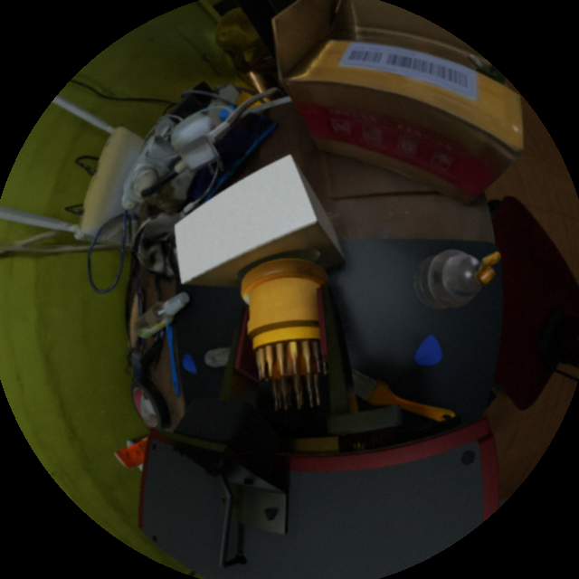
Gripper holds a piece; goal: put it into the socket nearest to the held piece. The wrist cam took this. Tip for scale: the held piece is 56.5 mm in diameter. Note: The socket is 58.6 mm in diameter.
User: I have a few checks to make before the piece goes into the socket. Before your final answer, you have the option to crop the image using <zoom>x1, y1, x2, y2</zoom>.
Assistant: <zoom>130, 200, 350, 420</zoom>
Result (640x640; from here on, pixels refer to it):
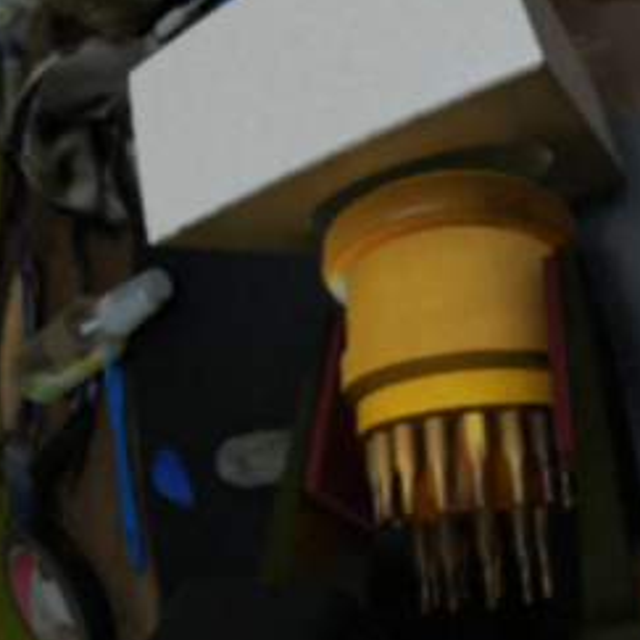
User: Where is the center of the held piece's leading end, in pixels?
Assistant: (449, 240)
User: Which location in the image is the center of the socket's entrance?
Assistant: (430, 195)
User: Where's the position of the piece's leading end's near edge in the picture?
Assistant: (437, 166)
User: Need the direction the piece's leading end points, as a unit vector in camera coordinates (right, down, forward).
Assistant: [-0.10, -0.87, 0.48]
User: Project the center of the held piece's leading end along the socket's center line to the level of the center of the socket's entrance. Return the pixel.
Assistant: (435, 193)
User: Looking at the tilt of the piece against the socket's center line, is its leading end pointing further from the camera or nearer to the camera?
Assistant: further
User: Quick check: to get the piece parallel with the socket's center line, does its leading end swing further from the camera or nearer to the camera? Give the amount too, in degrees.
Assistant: nearer, 21 degrees
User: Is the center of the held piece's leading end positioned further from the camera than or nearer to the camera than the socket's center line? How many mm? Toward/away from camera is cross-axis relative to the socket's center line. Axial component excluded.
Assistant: Can't tell exactly from this view: probably between 2 mm nearer and 9 mm further. A closer look or another angle would help.
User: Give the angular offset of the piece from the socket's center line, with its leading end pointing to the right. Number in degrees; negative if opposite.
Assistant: 9
